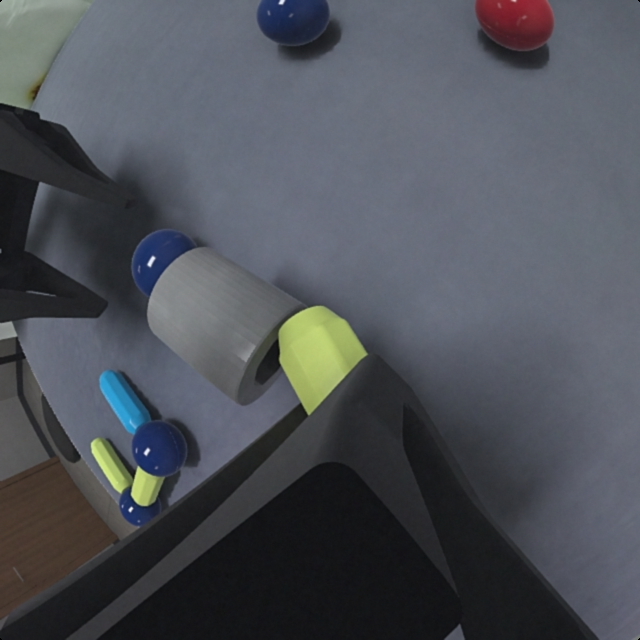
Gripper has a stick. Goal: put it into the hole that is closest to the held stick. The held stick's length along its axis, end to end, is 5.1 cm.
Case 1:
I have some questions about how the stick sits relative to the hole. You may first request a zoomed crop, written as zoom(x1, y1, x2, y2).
zoom(170, 120, 460, 410)
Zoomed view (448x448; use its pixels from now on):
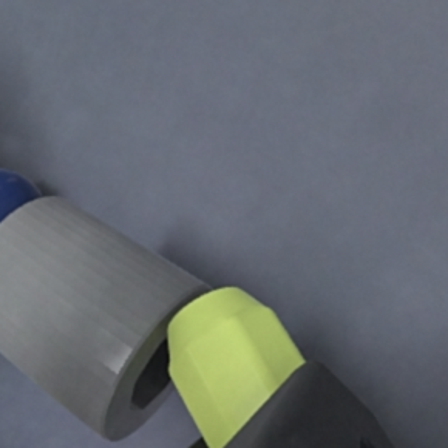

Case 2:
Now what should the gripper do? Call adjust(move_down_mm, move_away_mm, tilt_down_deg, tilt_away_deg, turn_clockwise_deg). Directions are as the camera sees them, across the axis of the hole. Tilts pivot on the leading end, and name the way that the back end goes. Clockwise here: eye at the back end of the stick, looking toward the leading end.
adjust(11.7, 10.9, -26, 7, 0)
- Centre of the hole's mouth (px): [163, 367]
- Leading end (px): [205, 312]
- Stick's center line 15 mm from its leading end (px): [251, 392]
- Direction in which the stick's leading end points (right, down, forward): [-0.48, -0.80, 0.36]
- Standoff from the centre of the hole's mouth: 3.9 mm
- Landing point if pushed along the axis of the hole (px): [185, 300]
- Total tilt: 27°
